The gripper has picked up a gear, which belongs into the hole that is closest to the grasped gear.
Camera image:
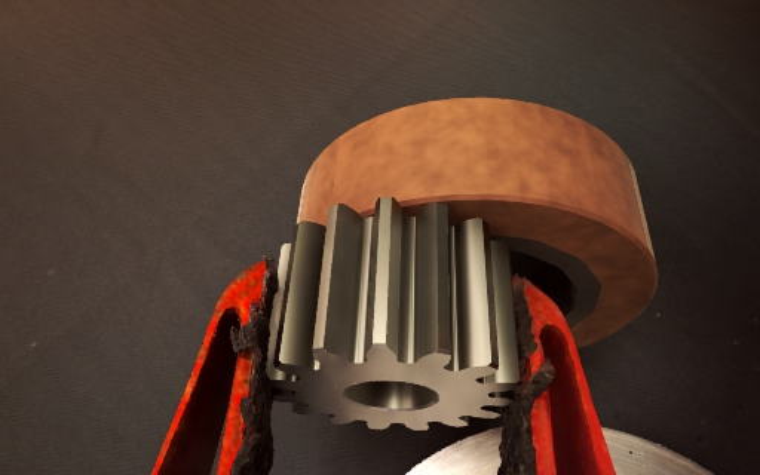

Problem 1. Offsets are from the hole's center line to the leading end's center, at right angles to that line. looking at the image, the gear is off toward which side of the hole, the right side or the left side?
the left side

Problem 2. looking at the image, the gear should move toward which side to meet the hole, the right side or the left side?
the right side

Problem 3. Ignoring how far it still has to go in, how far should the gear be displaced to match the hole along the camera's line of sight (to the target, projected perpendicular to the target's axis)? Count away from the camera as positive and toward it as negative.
+17.0 mm

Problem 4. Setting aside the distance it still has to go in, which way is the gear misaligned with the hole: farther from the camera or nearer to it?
Nearer
